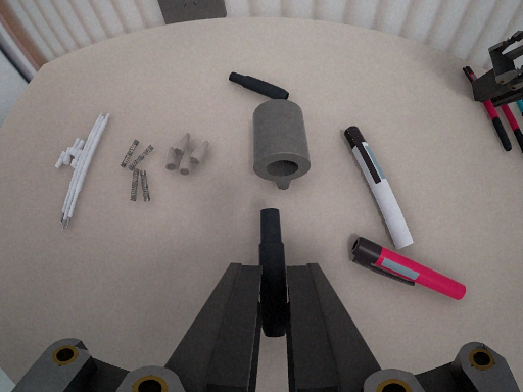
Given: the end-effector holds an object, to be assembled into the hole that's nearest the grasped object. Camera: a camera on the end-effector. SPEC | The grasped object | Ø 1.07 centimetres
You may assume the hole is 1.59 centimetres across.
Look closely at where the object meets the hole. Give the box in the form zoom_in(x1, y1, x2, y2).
zoom_in(150, 50, 400, 300)
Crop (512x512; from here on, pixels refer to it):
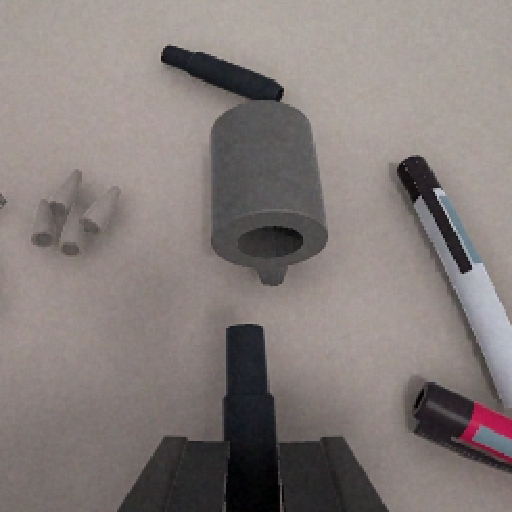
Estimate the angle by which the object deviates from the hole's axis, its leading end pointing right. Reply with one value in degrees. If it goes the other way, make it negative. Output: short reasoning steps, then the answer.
Leading end at [244, 329]
30 mm back along its center line: [251, 480]
If it were straight, that would be at [250, 480]
The difference has a component of 0.7 px right
At about 5.31 px/mm, that's 0.7 / 5.31 = 0.1 mm
Its tail end leans asin(0.1 / 30) = 0° that way
So: 0
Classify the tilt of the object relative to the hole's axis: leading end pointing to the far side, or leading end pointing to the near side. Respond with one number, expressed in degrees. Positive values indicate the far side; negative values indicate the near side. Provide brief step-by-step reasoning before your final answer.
If it were straight, the object would be seen about 71° from end-on
It's seen about 75° from end-on
Its tail end leans 75 - 71 = 4° to the far side, so its leading end points to the near side
So: -4
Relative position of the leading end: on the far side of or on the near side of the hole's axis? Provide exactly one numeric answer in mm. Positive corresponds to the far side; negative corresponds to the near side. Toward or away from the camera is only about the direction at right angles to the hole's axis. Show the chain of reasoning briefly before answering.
Leading end at [244, 329], hole at [270, 243]
Gap along the axis ≈ 24.5 mm
Pushed straight in, it lands at [239, 224]
Its miss has a component of 20.3 px to the near side
Scale that way ≈ 2.15 px/mm
Offset = 20.3 / 2.15 = 9.4 mm
So: -9.4
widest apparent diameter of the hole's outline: 67 px
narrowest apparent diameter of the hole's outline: 32 px
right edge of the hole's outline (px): [303, 241]
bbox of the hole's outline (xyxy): [236, 225, 303, 258]
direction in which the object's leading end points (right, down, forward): [-0.04, -0.95, 0.32]
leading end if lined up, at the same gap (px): [277, 341]
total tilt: 3°
